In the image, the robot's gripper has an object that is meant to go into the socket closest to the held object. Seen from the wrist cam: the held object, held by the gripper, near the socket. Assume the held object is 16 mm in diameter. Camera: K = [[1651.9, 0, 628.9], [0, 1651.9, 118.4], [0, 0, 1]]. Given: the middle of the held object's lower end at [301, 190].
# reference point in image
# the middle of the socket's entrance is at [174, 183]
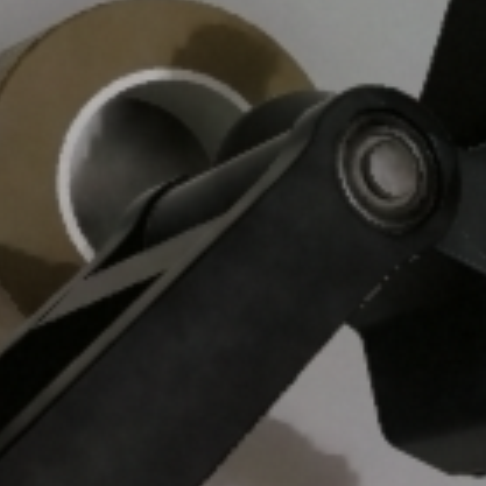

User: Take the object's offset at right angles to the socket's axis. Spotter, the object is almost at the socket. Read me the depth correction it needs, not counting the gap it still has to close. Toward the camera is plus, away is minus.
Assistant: +7.2 mm
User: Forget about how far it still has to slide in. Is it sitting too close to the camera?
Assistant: No
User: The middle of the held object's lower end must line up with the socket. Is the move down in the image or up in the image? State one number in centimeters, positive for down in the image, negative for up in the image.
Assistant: -0.27
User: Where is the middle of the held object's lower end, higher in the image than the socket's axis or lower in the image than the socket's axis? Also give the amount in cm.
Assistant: Lower, 0.27 cm
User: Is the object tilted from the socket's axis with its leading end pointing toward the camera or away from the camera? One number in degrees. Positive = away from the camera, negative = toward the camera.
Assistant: 0.0
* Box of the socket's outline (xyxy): [69, 78, 272, 289]
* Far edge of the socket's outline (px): [270, 164]
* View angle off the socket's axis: 22.2°
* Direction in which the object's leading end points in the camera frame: [-0.60, 0.11, 0.79]
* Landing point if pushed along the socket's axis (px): [260, 198]
